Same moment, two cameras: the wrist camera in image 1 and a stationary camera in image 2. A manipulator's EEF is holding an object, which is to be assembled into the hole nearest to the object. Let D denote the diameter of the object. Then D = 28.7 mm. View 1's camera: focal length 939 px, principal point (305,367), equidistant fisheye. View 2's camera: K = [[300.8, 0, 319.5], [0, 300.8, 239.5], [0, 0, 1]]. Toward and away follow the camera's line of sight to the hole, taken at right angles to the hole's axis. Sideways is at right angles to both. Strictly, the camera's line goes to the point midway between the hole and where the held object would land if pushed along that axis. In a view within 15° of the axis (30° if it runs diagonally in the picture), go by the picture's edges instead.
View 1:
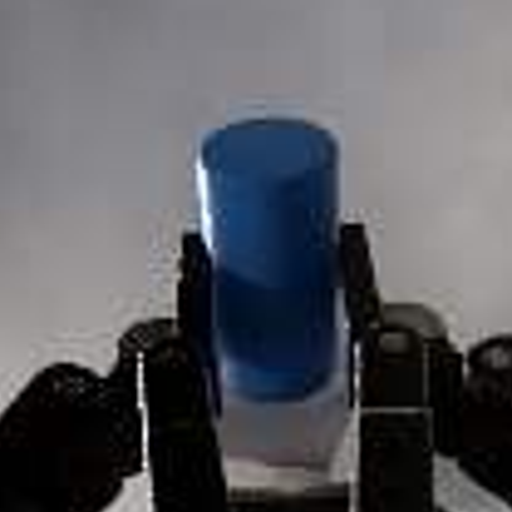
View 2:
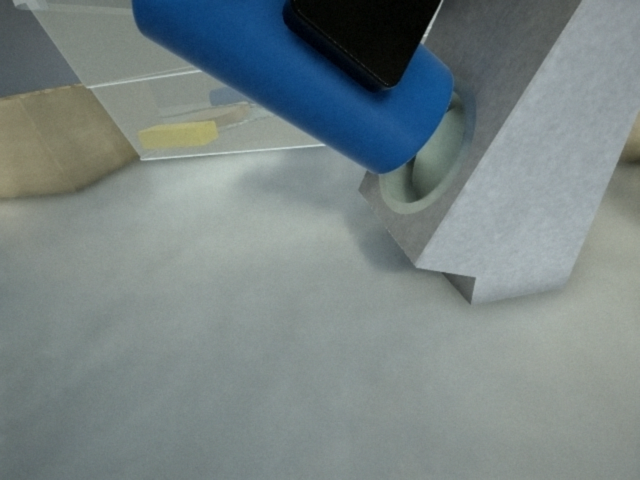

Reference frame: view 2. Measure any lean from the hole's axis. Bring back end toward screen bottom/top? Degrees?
Toward screen bottom, 12°
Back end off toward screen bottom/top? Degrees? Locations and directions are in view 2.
Toward screen top, 12°
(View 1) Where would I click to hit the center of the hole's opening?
(280,377)
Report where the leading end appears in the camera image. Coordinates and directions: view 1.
(279,365)
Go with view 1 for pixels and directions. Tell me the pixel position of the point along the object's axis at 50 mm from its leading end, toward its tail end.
(269,178)
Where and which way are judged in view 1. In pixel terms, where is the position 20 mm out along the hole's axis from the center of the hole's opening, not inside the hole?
(275,301)
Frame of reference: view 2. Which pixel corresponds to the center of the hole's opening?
(417,147)
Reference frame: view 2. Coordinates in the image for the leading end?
(405,123)
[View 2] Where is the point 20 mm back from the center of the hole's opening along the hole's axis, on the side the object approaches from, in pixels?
(350,124)
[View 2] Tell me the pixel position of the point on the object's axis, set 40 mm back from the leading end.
(259,17)
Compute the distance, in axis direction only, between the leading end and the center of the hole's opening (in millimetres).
6 mm
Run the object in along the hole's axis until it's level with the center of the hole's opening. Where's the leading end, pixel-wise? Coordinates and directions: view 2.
(423,130)
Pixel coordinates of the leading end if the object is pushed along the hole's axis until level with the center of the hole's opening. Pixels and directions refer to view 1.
(280,386)
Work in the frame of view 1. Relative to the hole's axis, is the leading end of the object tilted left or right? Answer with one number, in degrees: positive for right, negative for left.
-1
